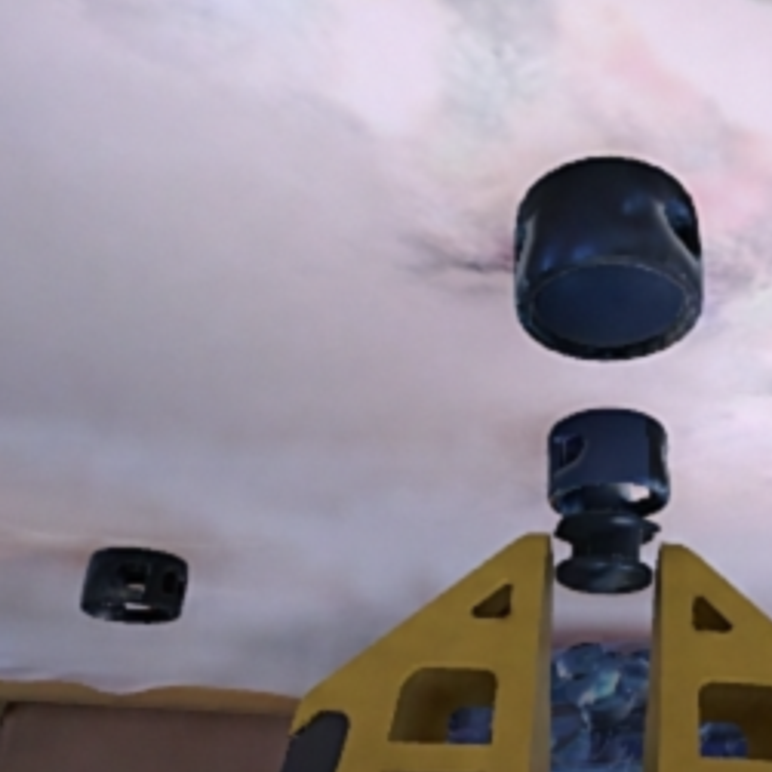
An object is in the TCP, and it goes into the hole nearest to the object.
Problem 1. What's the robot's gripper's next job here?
Swing the object's rear end 4° right, pivoting on its leading end. Shift the object 0.5 mm right and 3.0 mm toward the camera. Then guide it straight in.
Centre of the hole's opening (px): (609, 503)
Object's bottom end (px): (605, 527)
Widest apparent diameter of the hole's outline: 101 px
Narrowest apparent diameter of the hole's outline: 38 px
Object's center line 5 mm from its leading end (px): (604, 562)
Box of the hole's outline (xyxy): [559, 483, 659, 521]
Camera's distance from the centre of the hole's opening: 11.4 cm
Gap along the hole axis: 2.2 mm
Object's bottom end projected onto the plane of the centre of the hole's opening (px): (605, 511)
